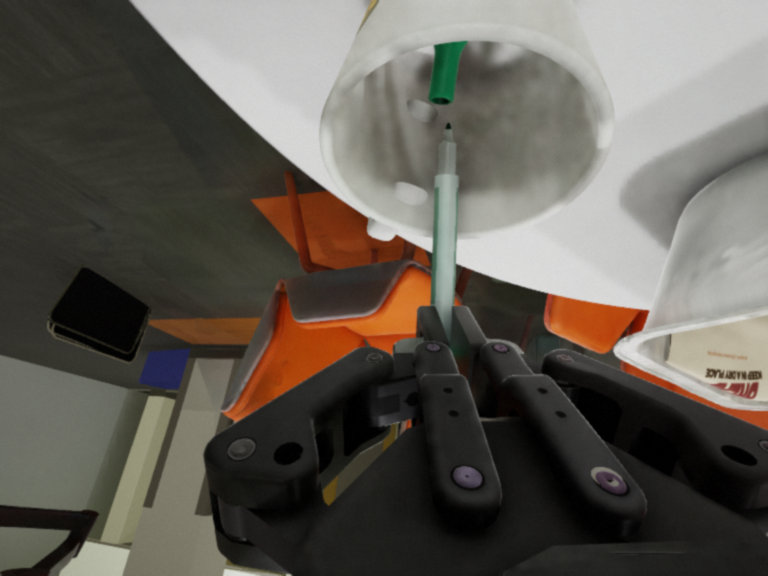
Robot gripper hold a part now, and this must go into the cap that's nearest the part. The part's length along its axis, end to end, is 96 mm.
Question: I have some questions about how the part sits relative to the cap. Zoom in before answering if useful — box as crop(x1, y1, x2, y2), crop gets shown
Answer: crop(380, 60, 510, 190)
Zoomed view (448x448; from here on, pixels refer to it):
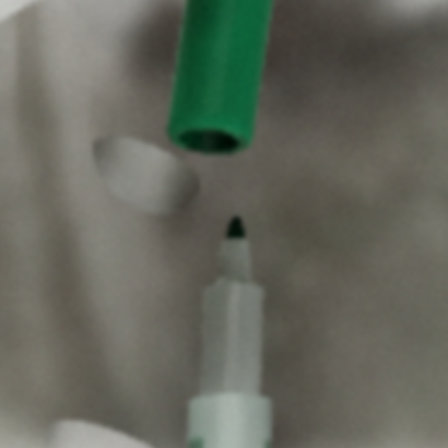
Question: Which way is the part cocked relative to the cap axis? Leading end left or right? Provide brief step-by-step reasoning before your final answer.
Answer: Leading end at [236, 216]
20 mm back along its center line: [230, 388]
If it were straight, that would be at [211, 388]
The difference has a component of 18.8 px right
At about 8.39 px/mm, that's 18.8 / 8.39 = 2.2 mm
Its tail end leans asin(2.2 / 20) = 6° that way, so its leading end points left
Answer: left
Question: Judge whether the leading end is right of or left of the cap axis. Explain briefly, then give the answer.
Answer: Leading end at [236, 216], cap at [208, 140]
Gap along the axis ≈ 8.2 mm
Pushed straight in, it lands at [246, 144]
Its miss has a component of 37.7 px right
Scale that way ≈ 8.53 px/mm
Offset = 37.7 / 8.53 = 4.4 mm
Answer: right
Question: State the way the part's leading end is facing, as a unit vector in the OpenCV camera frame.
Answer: [0.02, -1.00, -0.09]
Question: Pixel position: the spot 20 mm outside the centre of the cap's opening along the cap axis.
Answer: [184, 314]
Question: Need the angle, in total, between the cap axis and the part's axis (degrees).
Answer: 7
